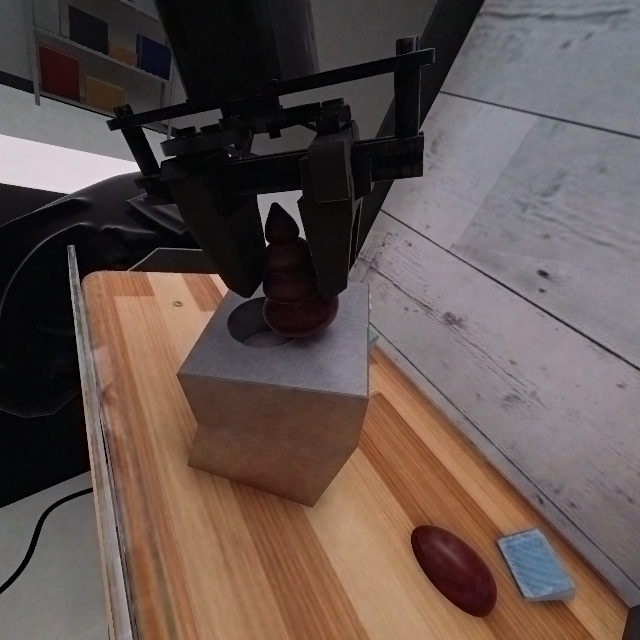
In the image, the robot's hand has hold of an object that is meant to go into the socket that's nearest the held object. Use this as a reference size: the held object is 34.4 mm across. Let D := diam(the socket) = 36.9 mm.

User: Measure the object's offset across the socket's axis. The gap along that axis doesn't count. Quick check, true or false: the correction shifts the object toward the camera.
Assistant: False

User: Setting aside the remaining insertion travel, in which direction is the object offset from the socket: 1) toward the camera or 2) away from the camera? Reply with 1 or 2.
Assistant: 1

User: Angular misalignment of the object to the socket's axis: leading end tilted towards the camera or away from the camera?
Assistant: Towards

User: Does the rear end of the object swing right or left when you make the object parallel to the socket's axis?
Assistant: Right

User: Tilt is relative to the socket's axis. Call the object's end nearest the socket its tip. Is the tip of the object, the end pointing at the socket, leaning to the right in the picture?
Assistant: Yes

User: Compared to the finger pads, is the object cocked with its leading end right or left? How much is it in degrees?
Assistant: Right, 1 deg

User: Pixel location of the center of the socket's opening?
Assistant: [267, 319]

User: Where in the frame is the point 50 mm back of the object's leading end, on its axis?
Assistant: [276, 209]

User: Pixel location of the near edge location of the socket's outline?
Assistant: [266, 347]

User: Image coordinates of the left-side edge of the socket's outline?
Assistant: [227, 321]

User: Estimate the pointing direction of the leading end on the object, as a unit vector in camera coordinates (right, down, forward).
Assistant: [0.18, 0.79, 0.58]

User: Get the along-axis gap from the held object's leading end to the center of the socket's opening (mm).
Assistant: 3.3 mm

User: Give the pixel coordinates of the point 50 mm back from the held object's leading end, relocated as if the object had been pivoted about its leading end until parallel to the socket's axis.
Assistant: [304, 211]
